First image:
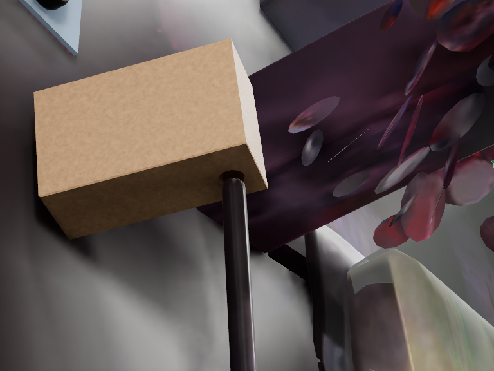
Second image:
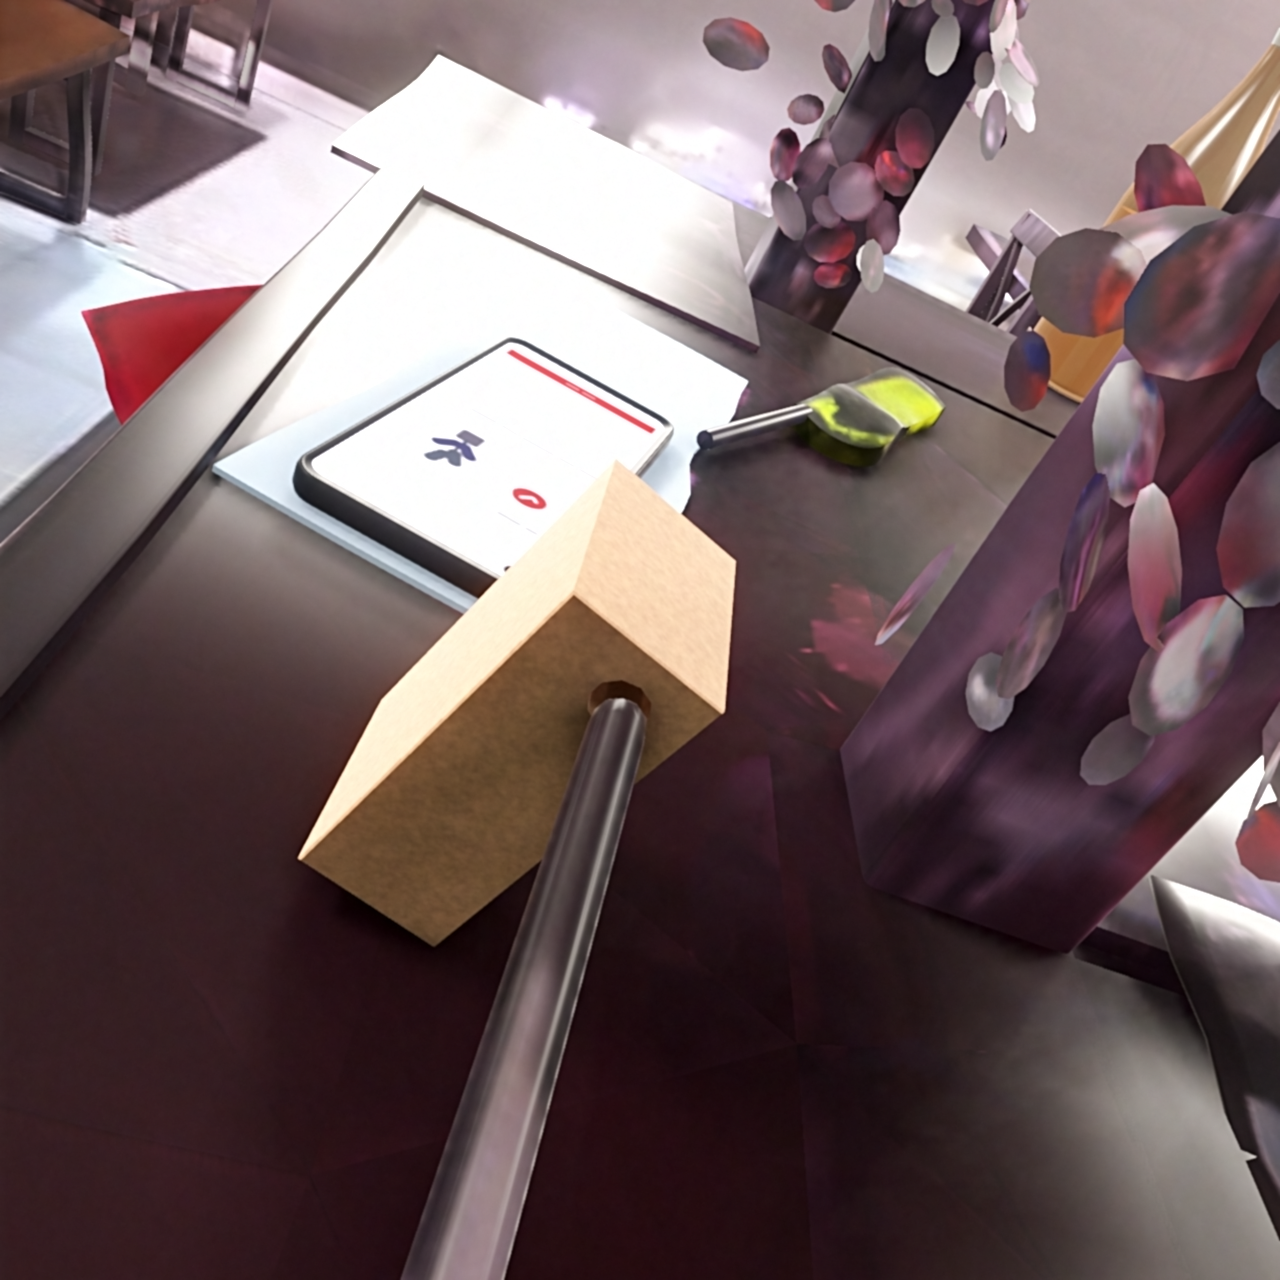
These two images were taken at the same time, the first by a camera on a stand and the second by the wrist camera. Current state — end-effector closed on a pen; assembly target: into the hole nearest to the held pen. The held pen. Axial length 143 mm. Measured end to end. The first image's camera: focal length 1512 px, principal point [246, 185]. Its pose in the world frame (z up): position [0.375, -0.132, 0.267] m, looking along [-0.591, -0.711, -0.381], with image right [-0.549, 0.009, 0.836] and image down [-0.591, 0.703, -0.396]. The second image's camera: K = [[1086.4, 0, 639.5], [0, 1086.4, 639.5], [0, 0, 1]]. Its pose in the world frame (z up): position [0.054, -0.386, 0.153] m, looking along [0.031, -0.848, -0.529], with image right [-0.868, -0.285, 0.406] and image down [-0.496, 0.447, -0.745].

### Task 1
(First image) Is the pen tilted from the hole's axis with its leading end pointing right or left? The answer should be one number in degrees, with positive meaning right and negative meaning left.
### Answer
3.8
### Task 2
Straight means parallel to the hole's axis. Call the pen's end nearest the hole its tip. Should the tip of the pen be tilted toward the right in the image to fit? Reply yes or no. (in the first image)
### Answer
no
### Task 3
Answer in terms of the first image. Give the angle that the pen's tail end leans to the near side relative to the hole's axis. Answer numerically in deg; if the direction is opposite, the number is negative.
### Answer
0.8
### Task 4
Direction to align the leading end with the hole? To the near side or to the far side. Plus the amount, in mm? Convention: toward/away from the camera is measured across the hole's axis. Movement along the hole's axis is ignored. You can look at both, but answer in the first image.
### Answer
0 mm
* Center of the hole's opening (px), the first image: [231, 178]
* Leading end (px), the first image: [233, 183]
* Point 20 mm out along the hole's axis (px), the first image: [237, 223]
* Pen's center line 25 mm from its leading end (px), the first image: [236, 241]
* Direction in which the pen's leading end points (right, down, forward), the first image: [-0.05, -0.80, 0.59]
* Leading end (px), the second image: [621, 716]
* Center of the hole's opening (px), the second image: [619, 706]
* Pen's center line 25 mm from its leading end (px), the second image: [586, 831]
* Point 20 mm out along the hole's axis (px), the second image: [601, 791]
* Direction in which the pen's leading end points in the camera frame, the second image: [0.17, -0.56, 0.81]
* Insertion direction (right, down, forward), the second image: [0.11, -0.54, 0.84]
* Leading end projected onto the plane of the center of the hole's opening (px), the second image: [623, 707]
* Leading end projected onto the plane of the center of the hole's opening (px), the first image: [232, 178]
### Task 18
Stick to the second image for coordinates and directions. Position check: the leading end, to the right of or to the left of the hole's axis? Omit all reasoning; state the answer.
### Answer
Right
